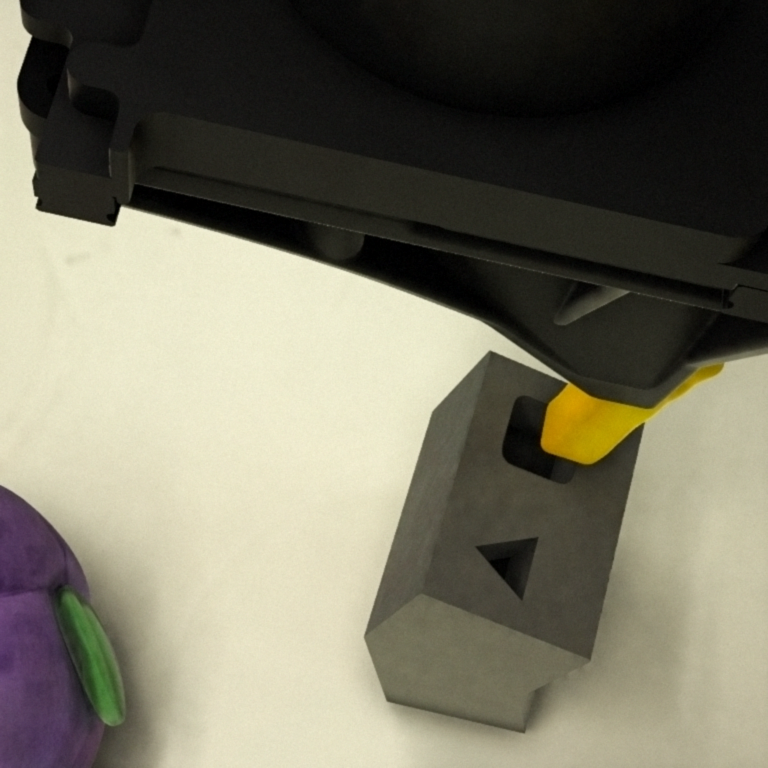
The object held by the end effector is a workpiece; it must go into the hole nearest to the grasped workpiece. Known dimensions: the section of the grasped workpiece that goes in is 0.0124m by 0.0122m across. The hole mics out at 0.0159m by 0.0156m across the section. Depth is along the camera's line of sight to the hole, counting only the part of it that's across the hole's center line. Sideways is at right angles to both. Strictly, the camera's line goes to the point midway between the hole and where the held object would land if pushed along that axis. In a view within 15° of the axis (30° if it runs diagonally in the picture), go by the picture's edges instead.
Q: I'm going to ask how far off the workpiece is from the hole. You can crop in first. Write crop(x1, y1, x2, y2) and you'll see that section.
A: crop(470, 300, 700, 530)
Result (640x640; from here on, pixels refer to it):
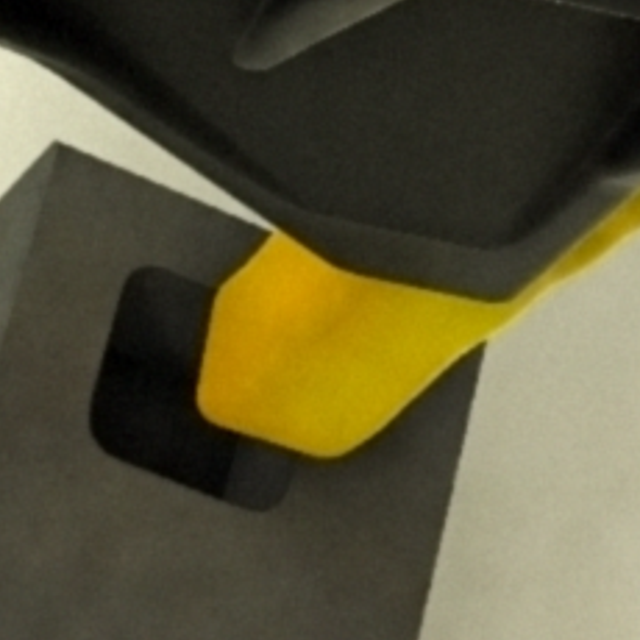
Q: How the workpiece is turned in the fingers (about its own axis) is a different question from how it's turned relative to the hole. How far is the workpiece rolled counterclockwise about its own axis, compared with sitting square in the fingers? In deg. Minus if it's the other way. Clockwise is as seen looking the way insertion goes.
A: -2
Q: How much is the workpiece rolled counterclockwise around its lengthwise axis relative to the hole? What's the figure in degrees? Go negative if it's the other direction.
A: +5
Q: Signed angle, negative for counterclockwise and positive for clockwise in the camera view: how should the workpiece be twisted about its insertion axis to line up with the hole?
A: 5°
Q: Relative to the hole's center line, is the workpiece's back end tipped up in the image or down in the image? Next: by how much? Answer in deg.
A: down, 1°
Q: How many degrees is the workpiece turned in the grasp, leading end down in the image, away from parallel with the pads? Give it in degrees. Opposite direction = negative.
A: 0
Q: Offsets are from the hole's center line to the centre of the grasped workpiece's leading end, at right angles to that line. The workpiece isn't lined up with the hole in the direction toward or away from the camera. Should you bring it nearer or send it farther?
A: Nearer
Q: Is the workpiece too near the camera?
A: No
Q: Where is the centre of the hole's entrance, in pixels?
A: (205, 388)
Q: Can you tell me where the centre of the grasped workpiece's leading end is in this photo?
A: (265, 380)
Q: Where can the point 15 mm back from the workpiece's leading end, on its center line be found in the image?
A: (360, 305)
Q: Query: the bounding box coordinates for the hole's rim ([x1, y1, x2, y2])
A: [78, 252, 329, 526]
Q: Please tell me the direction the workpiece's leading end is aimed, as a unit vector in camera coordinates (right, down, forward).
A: [-0.32, 0.37, 0.87]
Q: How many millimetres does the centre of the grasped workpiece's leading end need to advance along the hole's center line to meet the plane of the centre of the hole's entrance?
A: 1.8 mm
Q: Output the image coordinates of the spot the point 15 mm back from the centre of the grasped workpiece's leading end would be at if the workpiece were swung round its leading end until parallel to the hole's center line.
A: (356, 305)
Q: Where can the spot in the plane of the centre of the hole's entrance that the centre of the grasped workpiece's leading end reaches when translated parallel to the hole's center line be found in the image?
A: (255, 388)
